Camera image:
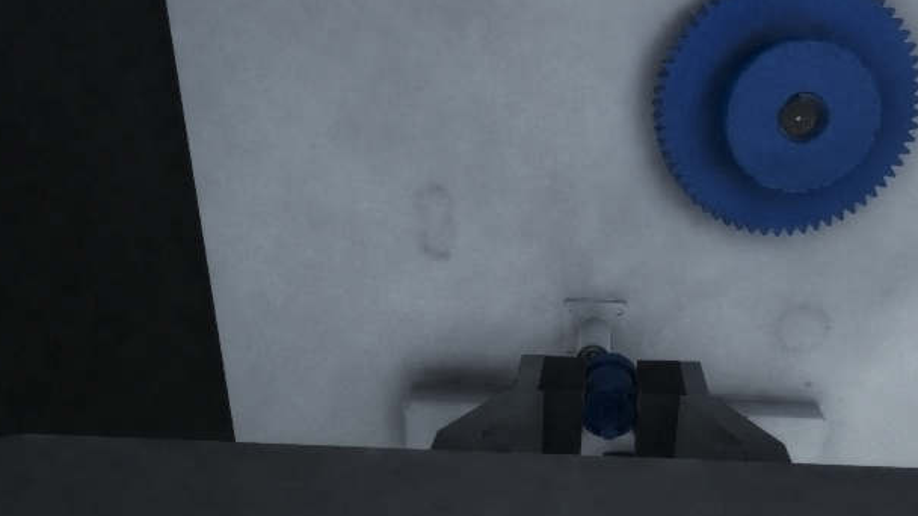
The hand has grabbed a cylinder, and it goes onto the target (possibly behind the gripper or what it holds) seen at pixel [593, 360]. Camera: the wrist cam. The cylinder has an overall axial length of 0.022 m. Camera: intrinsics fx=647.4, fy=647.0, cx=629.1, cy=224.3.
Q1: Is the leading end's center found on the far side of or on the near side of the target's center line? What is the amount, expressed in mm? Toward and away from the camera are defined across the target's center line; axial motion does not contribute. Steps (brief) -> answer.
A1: Leading end at (608, 377), target at (593, 360)
Gap along the axis ≈ 4.8 mm
Pushed straight on, it lands at (608, 367)
Its miss has a component of 6.5 px to the far side
Scale that way ≈ 3.48 px/mm
Offset = 6.5 / 3.48 = 1.9 mm
Answer: Far side, 1.9 mm
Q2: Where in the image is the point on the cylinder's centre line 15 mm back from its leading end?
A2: (608, 413)
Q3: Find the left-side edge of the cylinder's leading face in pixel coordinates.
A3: (579, 377)
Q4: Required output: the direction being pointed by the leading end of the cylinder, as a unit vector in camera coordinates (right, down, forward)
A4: [-0.03, -0.31, 0.95]
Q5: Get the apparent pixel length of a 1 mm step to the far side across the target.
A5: 3.5
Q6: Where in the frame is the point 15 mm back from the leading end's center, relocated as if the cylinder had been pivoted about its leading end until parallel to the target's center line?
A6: (608, 414)
